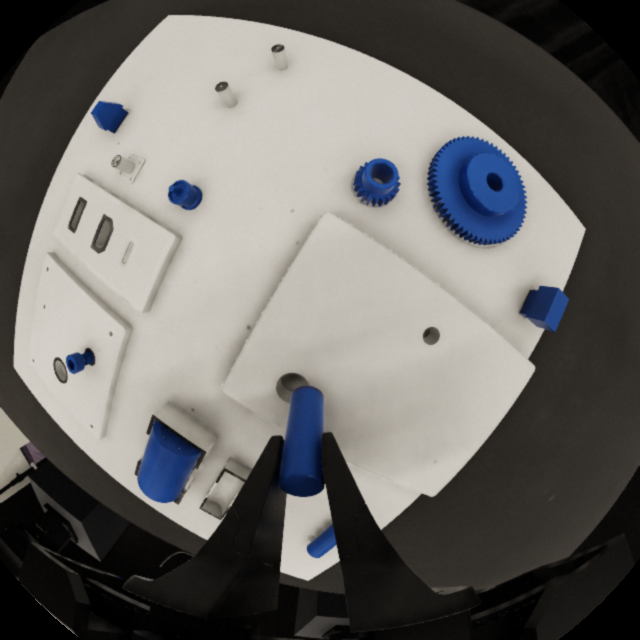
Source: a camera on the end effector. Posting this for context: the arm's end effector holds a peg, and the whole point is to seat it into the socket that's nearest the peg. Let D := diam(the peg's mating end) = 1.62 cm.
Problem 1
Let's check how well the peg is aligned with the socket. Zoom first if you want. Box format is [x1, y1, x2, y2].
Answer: [220, 360, 390, 530]
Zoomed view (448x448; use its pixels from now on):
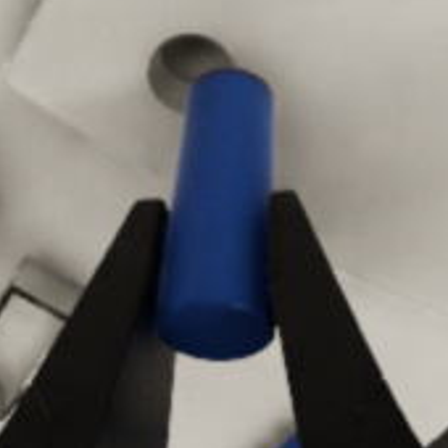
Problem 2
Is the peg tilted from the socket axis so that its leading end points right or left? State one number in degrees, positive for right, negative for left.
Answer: -5.1
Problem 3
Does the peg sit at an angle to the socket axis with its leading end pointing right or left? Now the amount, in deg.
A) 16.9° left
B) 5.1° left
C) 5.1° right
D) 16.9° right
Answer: B
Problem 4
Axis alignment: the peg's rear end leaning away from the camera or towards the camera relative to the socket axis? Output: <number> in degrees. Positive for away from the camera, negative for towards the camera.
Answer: 14.0
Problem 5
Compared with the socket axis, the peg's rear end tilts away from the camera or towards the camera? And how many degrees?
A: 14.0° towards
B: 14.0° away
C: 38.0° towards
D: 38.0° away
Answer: B
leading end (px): (230, 100)
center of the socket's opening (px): (191, 75)
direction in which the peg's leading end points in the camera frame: [0.01, -0.40, 0.91]
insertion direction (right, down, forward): [0.04, -0.16, 0.99]
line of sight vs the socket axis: 24.6°
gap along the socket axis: 4.6 mm
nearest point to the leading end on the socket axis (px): (188, 85)
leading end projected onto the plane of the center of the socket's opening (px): (232, 90)
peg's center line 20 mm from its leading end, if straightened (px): (220, 153)
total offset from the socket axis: 8.2 mm
